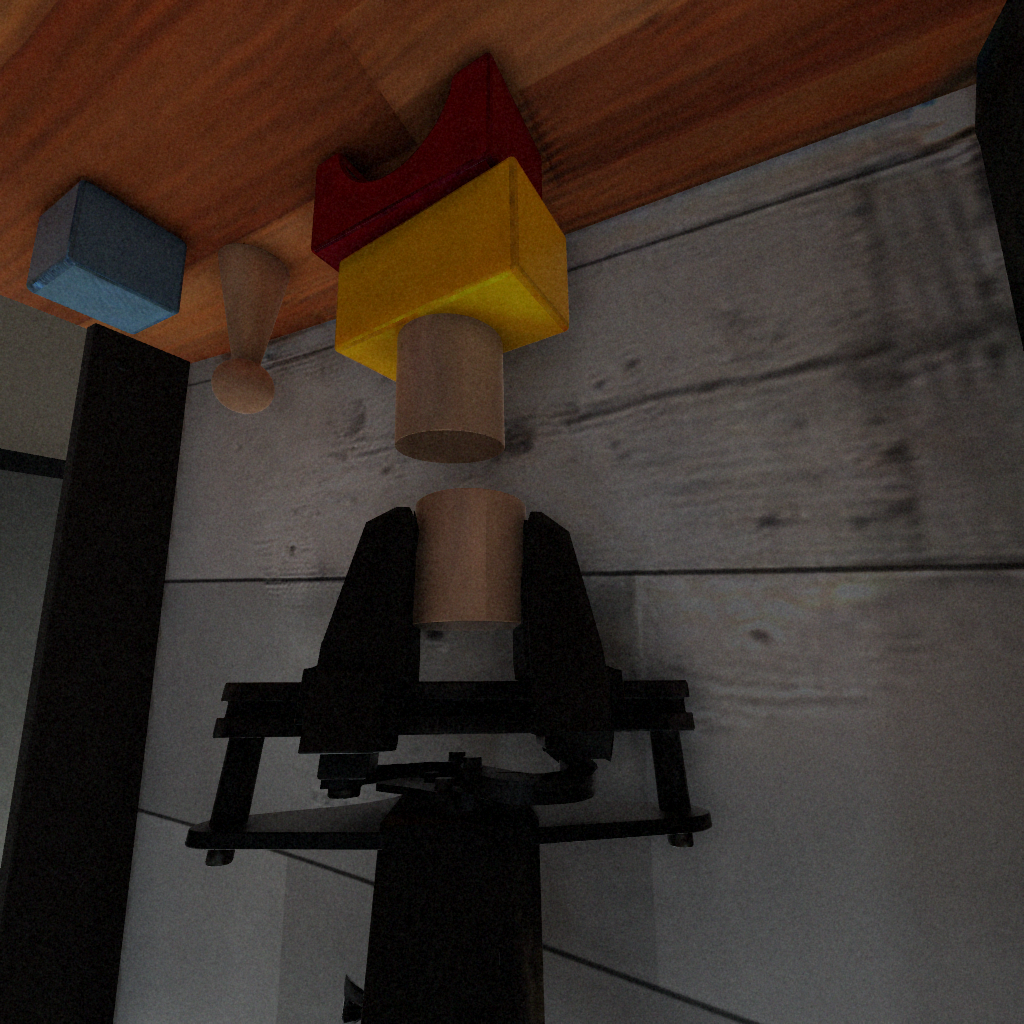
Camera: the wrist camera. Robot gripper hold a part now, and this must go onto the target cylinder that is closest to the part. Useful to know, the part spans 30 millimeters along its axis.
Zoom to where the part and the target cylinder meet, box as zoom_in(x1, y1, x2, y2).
zoom_in(340, 360, 640, 660)
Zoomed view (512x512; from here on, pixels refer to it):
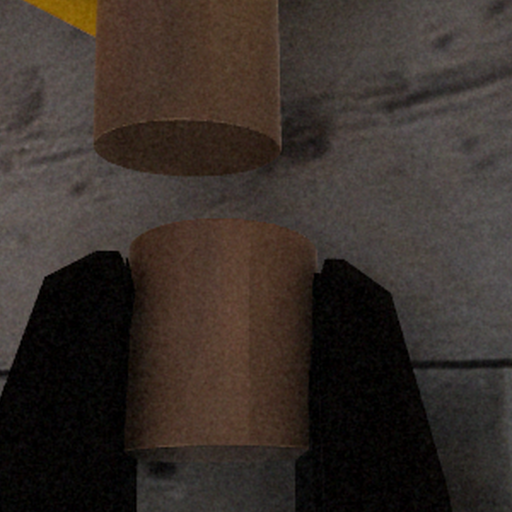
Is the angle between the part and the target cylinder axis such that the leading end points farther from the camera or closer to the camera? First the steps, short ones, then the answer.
If it were straight, the part would be seen about 80° from end-on
It's seen about 70° from end-on
Its back end leans 80 - 70 = 10° closer to the camera, so its leading end points farther from the camera
Answer: Farther
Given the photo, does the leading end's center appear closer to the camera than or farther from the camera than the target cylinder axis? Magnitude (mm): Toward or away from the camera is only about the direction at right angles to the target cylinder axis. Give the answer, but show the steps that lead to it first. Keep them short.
Leading end at [224, 253], target cylinder at [188, 152]
Gap along the axis ≈ 15.3 mm
Pushed straight on, it lands at [224, 157]
Its miss has a component of 4.0 px farther from the camera
Scale that way ≈ 1.92 px/mm
Offset = 4.0 / 1.92 = 2.1 mm
Answer: 2.1 mm farther
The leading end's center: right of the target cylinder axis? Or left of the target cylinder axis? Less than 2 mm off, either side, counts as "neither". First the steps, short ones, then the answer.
Leading end at [224, 253], target cylinder at [188, 152]
Gap along the axis ≈ 15.3 mm
Pushed straight on, it lands at [224, 157]
Its miss has a component of 35.9 px right
Scale that way ≈ 6.45 px/mm
Offset = 35.9 / 6.45 = 5.6 mm
Answer: Right
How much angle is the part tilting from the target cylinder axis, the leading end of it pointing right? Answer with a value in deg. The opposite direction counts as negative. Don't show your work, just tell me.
+1
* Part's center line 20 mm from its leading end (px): [221, 382]
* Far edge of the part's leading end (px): [221, 281]
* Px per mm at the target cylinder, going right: 6.5
